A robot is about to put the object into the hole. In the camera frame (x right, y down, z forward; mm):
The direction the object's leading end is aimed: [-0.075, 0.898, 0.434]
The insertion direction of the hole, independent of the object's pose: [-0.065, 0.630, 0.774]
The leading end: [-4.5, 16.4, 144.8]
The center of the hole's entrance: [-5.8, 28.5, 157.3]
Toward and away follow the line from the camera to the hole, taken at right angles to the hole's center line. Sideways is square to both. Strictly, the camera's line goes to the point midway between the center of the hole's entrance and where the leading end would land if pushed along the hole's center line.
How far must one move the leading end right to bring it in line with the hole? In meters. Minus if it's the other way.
0.000

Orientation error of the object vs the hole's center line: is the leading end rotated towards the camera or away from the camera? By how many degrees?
towards, 25.0 degrees

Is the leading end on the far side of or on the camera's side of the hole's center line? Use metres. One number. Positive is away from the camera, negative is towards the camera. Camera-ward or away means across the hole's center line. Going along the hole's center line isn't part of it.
0.002
